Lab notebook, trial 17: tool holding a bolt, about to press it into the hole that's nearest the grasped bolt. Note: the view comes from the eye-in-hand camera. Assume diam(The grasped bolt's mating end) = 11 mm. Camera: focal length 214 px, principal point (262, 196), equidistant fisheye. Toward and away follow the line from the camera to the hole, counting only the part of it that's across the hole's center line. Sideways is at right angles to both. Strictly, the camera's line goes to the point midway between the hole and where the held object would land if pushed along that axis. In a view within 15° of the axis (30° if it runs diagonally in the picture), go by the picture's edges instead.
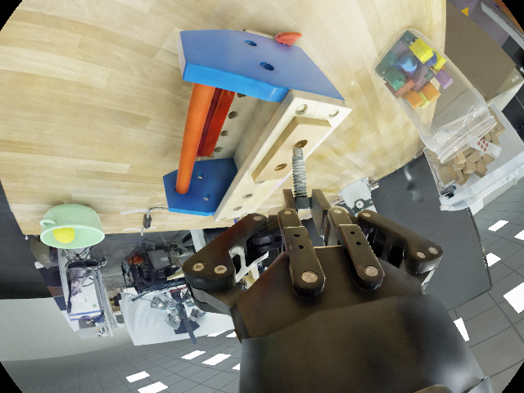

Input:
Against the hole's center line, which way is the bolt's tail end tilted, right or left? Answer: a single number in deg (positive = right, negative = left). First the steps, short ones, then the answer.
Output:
Leading end at (297, 149)
50 mm back along its center line: (301, 208)
If it were straight, that would be at (323, 201)
The difference has a component of 22.7 px left
At about 1.25 px/mm, that's 22.7 / 1.25 = 18.2 mm
Its tail end leans asin(18.2 / 50) = 21° that way, so its leading end points right
So: -21
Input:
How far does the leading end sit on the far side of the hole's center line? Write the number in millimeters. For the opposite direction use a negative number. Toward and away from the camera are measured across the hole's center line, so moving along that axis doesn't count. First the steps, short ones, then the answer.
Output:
Leading end at (297, 149), hole at (300, 144)
Gap along the axis ≈ 3.8 mm
Pushed straight in, it lands at (295, 145)
Its miss has a component of 1.3 px towards the camera
Scale that way ≈ 0.52 px/mm
Offset = 1.3 / 0.52 = 2.5 mm
So: -2.5
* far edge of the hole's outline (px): (302, 147)
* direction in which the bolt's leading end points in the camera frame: [-0.04, -0.99, 0.10]
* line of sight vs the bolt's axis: 72 degrees
